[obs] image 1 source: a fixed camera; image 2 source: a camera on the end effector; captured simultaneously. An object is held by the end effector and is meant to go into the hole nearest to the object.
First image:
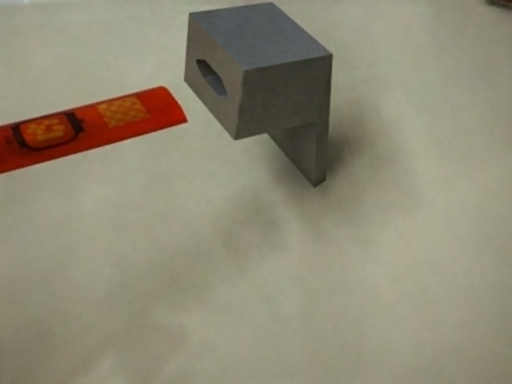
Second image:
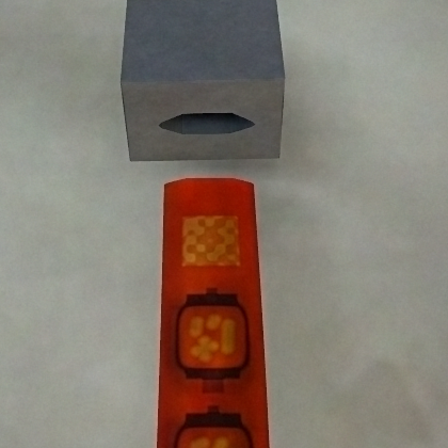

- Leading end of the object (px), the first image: (174, 102)
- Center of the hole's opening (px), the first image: (211, 77)
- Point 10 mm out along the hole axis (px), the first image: (185, 82)
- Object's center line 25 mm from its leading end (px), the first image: (104, 120)
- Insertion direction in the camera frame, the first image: [0.86, -0.24, 0.46]
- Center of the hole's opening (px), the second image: (206, 123)
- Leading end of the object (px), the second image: (208, 182)
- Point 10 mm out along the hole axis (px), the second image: (207, 152)
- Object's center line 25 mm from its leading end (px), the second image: (210, 268)
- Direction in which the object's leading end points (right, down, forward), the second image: [0.02, -0.79, 0.61]
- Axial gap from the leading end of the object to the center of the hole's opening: 14 mm
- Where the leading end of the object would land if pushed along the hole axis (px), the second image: (208, 143)
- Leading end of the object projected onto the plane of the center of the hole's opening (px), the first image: (210, 95)

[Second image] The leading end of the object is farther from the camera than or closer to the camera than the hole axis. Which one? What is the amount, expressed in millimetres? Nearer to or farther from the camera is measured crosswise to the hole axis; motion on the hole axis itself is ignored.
7 mm farther

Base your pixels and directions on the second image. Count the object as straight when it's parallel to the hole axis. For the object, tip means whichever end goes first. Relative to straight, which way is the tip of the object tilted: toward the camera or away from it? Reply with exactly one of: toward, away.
toward

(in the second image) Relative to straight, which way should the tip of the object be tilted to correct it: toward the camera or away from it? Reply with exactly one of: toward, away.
away

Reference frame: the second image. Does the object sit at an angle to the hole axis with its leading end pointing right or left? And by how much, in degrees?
0°

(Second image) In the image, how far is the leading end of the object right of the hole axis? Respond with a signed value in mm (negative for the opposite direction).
0

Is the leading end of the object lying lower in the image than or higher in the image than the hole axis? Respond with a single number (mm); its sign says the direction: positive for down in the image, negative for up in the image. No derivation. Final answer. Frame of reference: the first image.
6

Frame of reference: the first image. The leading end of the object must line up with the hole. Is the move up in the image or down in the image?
Up

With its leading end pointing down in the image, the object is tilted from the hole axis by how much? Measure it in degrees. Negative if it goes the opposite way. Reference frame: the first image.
-3

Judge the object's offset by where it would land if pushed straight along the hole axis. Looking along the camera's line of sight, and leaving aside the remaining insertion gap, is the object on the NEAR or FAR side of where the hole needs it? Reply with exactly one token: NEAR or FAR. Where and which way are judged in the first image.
FAR

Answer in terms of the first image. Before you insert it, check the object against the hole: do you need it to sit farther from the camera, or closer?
Closer
